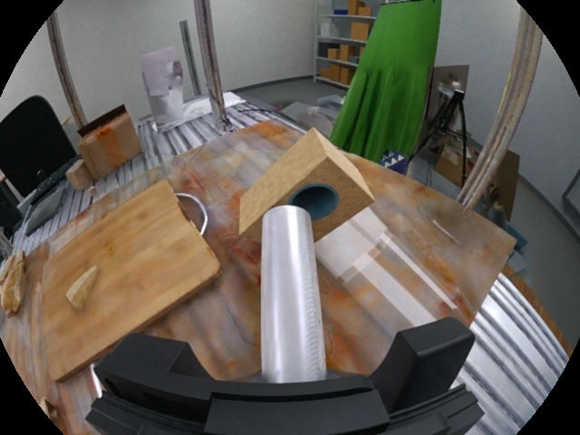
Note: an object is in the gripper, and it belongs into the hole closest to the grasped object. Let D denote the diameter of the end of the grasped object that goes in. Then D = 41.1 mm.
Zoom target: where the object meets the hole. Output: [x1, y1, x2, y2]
[130, 110, 440, 420]
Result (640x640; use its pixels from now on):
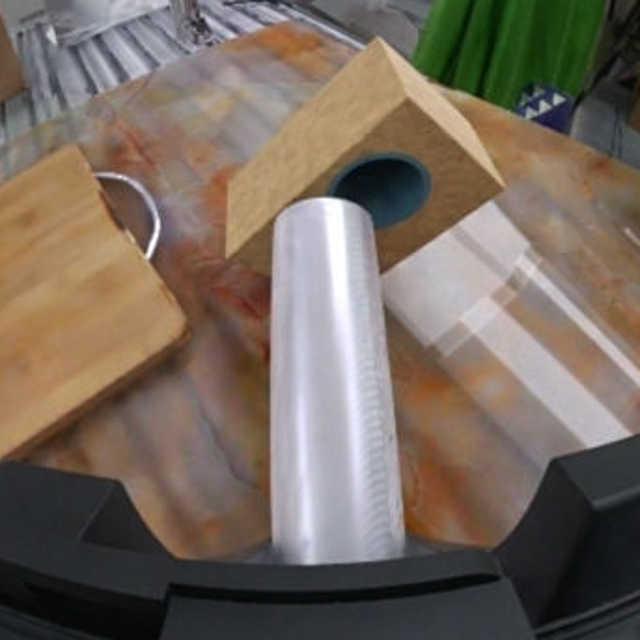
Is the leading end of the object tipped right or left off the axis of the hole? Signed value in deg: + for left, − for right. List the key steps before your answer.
Leading end at (323,227)
50 mm back along its center line: (328,341)
If it were straight, that would be at (340,335)
The difference has a component of 13.9 px left
At about 2.81 px/mm, that's 13.9 / 2.81 = 4.9 mm
Its rear end leans asin(4.9 / 50) = 6° that way, so its leading end points right
Final answer: -6
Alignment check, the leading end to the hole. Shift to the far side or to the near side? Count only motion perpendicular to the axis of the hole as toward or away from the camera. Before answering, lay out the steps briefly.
Leading end at (323,227), hole at (379,194)
Gap along the axis ≈ 16.3 mm
Pushed straight in, it lands at (318,199)
Its miss has a component of 8.1 px to the near side
Scale that way ≈ 1.57 px/mm
Offset = 8.1 / 1.57 = 5.2 mm
Final answer: far side
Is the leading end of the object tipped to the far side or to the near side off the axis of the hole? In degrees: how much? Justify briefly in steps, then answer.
Leading end at (323,227)
50 mm back along its center line: (328,341)
If it were straight, that would be at (340,335)
The difference has a component of 5.6 px to the far side
At about 1.27 px/mm, that's 5.6 / 1.27 = 4.4 mm
Its rear end leans asin(4.4 / 50) = 5° that way, so its leading end points to the near side
Final answer: 5° to the near side
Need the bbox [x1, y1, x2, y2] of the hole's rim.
[333, 158, 424, 225]
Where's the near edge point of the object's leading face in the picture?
(312,197)
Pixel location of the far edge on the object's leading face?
(331,252)
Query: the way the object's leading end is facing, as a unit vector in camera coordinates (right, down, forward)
[-0.05, -0.81, 0.58]
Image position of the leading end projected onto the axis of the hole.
(387,221)
